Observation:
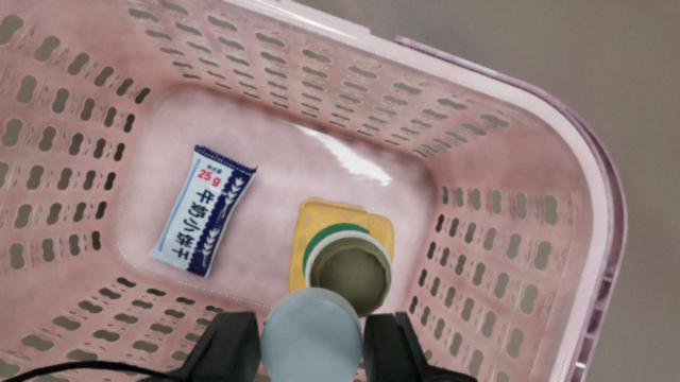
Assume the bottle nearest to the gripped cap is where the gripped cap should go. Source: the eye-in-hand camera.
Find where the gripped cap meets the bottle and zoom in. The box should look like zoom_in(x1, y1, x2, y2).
zoom_in(170, 92, 460, 382)
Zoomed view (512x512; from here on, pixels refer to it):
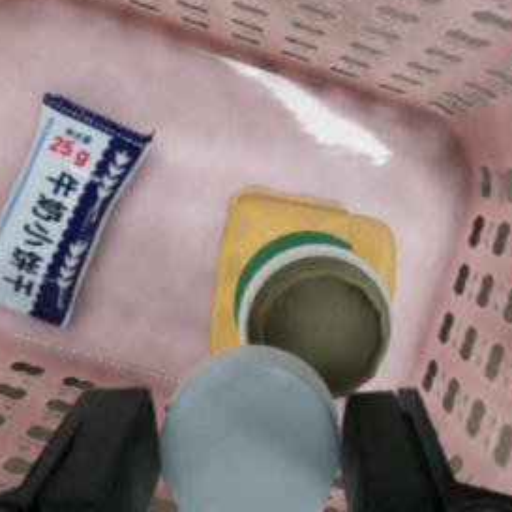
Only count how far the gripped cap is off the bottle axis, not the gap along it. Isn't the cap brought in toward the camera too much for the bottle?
No
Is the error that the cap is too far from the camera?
Yes
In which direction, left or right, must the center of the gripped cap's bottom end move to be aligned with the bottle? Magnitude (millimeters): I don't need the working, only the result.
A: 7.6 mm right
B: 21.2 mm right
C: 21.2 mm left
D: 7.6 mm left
B
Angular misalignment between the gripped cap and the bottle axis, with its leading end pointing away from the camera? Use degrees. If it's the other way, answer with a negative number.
3
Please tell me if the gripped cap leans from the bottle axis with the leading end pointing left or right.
right
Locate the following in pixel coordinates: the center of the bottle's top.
[323, 335]
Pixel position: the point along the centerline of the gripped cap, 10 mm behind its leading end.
[250, 447]
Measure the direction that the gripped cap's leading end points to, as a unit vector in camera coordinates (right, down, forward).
[-0.02, 0.01, 1.00]
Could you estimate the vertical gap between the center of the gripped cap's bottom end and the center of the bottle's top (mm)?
18.1 mm
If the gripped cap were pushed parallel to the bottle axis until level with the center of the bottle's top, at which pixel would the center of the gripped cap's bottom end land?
[251, 404]
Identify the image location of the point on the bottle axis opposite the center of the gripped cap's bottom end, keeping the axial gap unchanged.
[332, 354]
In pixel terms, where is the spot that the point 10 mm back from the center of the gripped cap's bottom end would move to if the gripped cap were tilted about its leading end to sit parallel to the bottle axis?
[253, 448]
